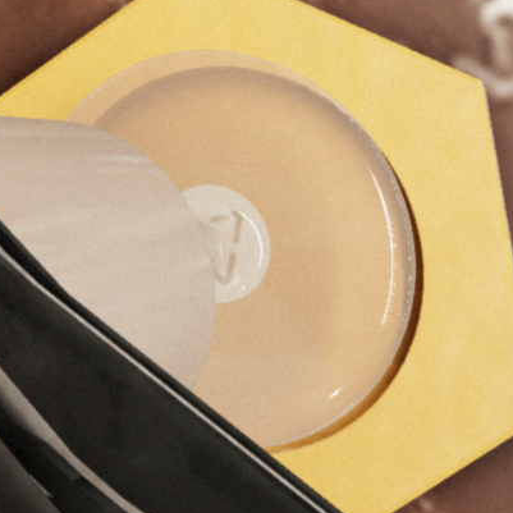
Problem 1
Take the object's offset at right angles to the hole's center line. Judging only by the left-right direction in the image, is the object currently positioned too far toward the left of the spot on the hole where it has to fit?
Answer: No
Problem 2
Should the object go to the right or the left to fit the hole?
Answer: It should go to the left.
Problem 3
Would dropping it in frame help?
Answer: Yes
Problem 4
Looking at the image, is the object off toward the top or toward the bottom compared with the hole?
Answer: It's off toward the top of the image.
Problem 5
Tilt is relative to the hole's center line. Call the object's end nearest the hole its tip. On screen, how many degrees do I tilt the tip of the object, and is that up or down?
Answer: 5°, down
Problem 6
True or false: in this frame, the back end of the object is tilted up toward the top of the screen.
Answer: False
